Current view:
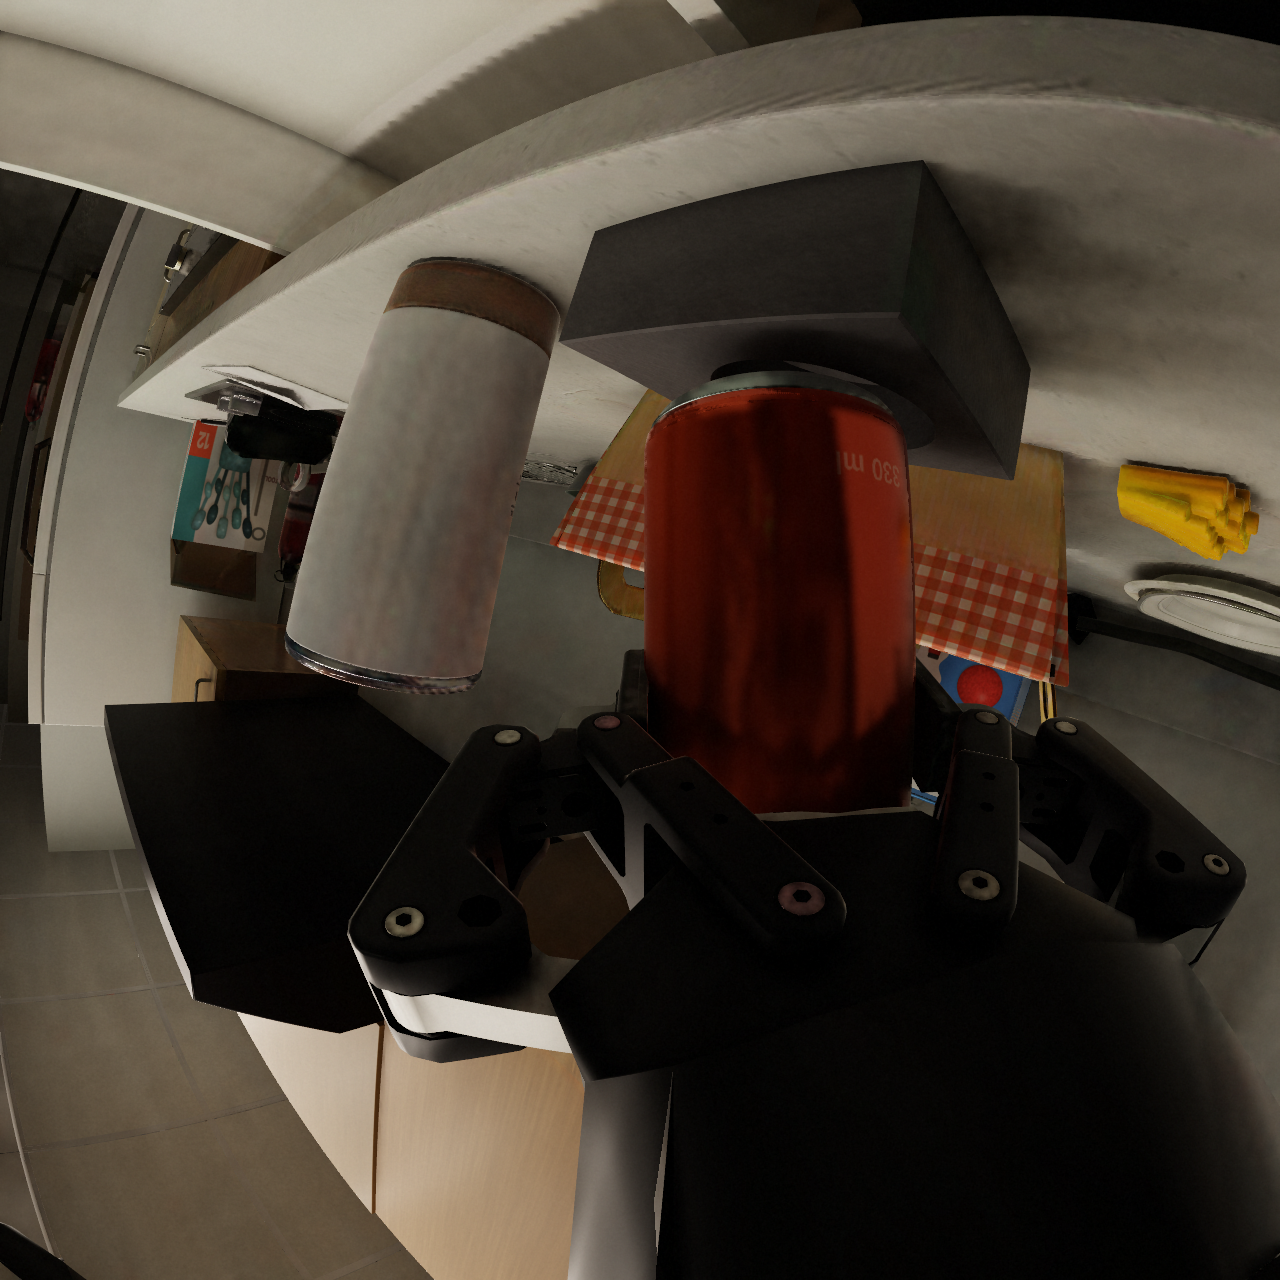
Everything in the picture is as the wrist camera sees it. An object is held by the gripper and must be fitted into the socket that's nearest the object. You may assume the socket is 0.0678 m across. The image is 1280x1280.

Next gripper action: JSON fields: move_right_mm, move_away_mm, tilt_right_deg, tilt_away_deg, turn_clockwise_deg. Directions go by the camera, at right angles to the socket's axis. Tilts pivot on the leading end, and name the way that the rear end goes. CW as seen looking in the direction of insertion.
{"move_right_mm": 12.8, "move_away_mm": 23.0, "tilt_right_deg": -16, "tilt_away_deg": 5, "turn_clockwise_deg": 0}
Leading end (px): [773, 411]
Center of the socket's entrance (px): [822, 409]
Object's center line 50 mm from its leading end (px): [780, 605]
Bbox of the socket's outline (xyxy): [711, 359, 936, 450]
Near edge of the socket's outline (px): [836, 369]
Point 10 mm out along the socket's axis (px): [815, 440]
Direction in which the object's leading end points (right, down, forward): [0.00, -1.00, 0.02]
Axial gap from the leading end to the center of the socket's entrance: 11.3 mm
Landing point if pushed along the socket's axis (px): [783, 371]
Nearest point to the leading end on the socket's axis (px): [814, 444]
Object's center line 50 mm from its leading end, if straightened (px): [725, 598]
